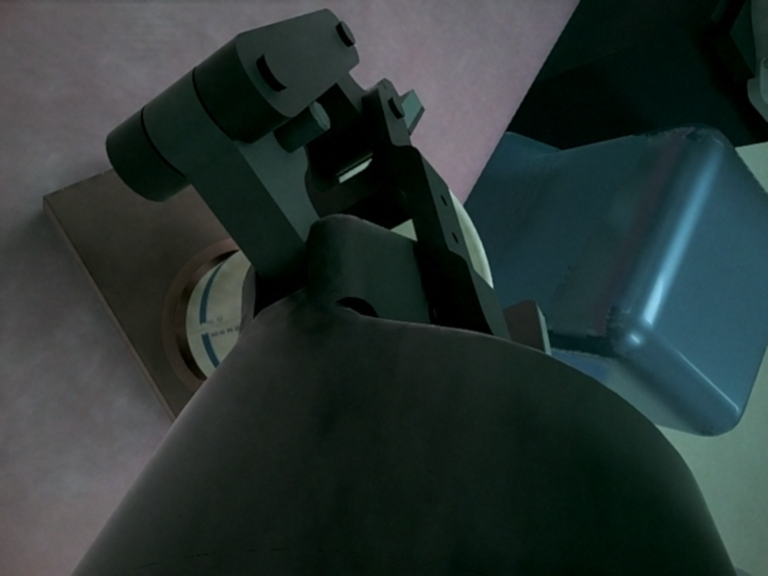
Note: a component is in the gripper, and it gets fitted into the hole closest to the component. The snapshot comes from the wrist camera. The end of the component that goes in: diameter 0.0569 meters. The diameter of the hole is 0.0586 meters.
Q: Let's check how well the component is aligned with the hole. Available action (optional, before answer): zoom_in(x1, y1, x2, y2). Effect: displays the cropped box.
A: zoom_in(50, 130, 380, 460)
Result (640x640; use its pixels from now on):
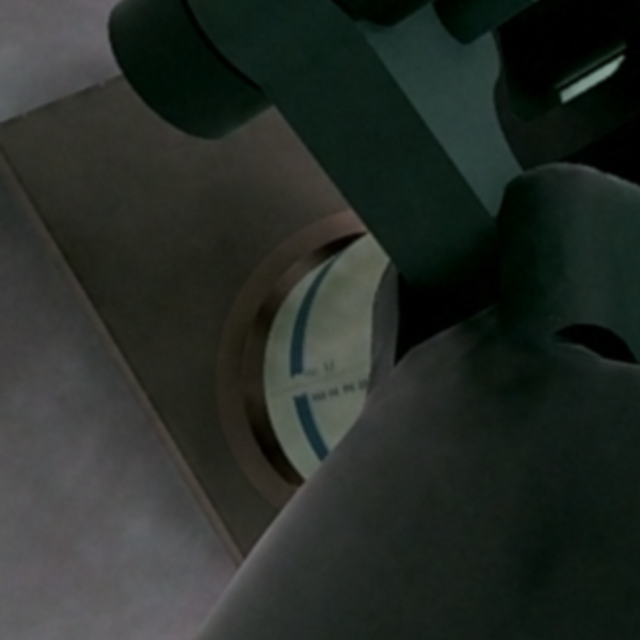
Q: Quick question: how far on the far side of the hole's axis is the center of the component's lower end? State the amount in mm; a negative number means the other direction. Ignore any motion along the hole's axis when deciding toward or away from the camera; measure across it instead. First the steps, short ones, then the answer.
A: Leading end at [389, 381], hole at [392, 373]
Gap along the axis ≈ 11.0 mm
Pushed straight in, it lands at [372, 377]
Its miss has a component of 17.9 px to the near side
Scale that way ≈ 4.82 px/mm
Offset = 17.9 / 4.82 = 3.7 mm
Answer: -3.7
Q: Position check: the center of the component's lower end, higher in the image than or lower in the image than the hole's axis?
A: lower
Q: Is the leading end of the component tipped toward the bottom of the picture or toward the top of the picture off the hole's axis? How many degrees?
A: 17° down
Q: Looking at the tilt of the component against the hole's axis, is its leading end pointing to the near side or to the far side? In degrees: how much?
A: 12° to the near side
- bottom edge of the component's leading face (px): [370, 517]
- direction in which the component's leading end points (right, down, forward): [-0.71, 0.19, 0.68]
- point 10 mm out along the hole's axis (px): [408, 377]
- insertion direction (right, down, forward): [-0.50, -0.03, 0.86]
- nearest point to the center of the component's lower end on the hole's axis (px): [410, 378]
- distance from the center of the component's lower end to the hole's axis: 4.1 mm
